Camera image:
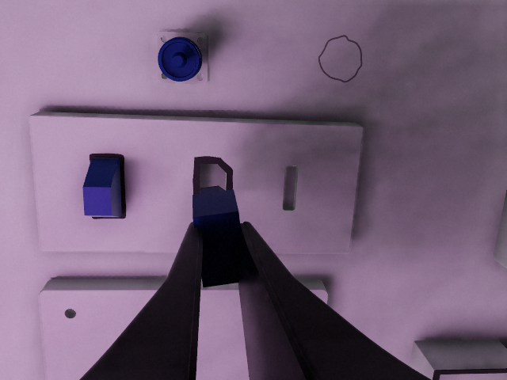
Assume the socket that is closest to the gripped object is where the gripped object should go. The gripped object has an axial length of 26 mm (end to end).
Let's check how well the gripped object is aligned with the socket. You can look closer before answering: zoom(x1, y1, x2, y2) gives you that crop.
zoom(140, 130, 300, 290)
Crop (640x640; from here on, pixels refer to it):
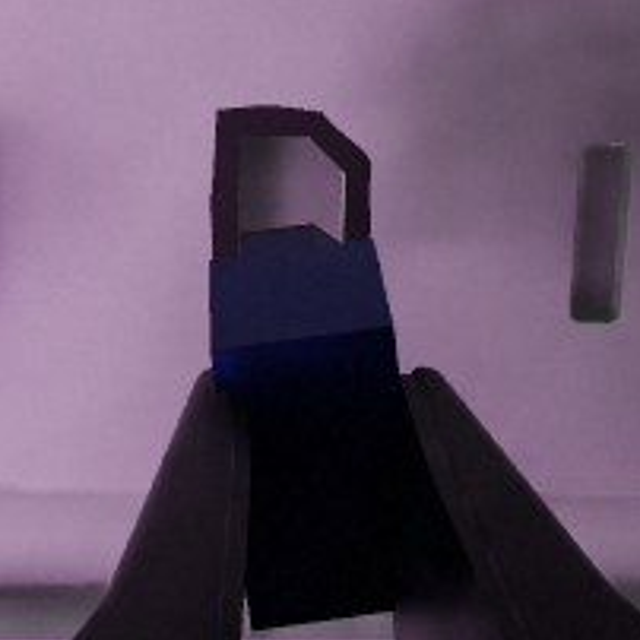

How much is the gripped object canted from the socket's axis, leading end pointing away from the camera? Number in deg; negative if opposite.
-4

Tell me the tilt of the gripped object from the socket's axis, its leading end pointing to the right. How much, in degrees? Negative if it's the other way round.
-1

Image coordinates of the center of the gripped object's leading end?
(301, 324)

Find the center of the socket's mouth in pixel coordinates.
(291, 233)

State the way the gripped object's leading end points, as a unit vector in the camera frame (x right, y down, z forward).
[-0.12, -0.35, 0.93]

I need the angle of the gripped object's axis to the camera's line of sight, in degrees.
23 degrees

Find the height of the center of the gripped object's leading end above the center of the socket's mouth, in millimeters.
24.7 mm

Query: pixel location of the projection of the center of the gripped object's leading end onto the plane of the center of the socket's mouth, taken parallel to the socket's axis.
(296, 234)

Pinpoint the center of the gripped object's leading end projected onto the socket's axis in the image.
(295, 323)

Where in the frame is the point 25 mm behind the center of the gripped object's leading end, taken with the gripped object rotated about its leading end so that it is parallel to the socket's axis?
(308, 448)
